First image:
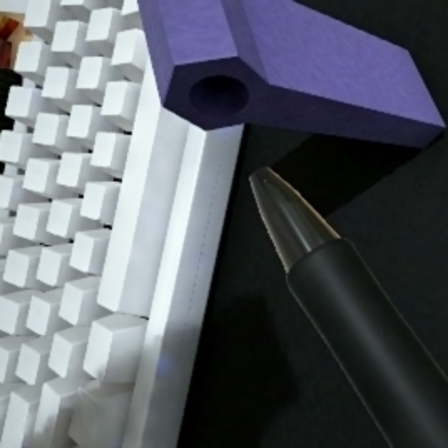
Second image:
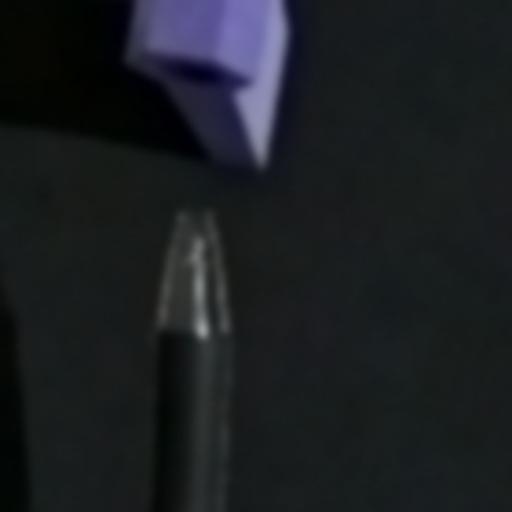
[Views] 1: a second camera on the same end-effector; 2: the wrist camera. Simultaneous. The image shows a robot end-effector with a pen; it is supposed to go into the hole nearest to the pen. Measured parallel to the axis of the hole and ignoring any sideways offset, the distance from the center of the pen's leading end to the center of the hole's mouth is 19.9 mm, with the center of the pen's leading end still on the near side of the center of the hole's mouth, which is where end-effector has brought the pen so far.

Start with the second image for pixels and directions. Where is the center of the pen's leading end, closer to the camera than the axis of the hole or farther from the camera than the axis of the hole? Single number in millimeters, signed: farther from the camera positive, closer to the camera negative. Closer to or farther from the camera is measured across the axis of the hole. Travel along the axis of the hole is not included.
-0.3
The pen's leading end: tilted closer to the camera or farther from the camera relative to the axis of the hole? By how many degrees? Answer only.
11 deg closer
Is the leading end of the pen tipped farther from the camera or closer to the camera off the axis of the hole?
closer
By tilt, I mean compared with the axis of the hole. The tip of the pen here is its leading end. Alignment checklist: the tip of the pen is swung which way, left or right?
left
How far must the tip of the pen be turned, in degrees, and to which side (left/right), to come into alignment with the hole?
11 degrees, right
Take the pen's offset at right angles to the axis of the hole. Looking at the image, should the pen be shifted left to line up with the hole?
Yes
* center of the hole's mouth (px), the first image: [220, 97]
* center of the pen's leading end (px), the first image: [260, 175]
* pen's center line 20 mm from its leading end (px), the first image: [329, 275]
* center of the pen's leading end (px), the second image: [195, 210]
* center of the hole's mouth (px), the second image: [190, 73]
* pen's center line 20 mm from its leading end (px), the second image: [193, 348]
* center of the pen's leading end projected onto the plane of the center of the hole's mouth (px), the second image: [220, 78]
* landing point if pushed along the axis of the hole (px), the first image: [230, 80]
